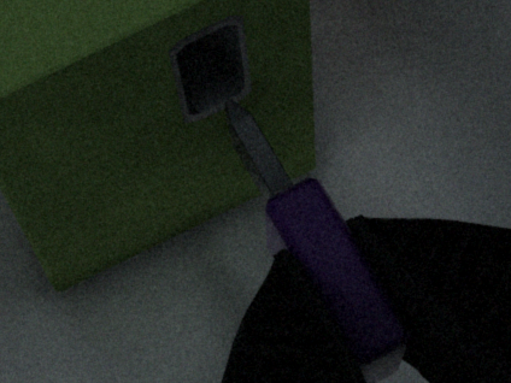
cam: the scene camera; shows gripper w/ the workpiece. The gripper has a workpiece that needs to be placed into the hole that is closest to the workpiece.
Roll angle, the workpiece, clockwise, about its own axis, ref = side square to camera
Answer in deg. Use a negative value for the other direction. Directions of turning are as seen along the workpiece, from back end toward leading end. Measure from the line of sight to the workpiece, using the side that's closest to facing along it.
8
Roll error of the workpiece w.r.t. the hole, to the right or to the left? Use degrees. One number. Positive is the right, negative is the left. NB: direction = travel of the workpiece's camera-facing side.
-1
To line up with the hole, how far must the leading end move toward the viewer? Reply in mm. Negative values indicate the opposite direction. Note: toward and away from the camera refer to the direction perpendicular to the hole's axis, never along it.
9.6
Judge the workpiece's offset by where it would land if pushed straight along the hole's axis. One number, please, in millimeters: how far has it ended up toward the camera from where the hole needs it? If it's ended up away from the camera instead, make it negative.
-9.6 mm
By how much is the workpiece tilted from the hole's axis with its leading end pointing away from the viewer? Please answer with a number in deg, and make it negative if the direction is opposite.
-5
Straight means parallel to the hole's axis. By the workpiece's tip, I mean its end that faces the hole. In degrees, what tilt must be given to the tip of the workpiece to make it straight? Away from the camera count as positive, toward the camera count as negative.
+5°
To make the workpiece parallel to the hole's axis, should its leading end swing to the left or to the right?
right
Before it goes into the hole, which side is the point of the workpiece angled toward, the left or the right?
It's angled toward the left.
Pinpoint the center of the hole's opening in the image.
(212, 71)
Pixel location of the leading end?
(228, 107)
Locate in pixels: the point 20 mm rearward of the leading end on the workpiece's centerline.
(295, 219)
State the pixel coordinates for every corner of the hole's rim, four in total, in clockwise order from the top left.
(174, 50), (236, 20), (246, 91), (189, 118)
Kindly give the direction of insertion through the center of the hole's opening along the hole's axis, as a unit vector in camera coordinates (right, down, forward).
[-0.40, -0.82, 0.41]
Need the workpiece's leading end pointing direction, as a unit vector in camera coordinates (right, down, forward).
[-0.45, -0.83, 0.34]
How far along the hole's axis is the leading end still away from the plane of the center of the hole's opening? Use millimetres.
2.3 mm
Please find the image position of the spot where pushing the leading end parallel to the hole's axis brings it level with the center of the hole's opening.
(221, 95)
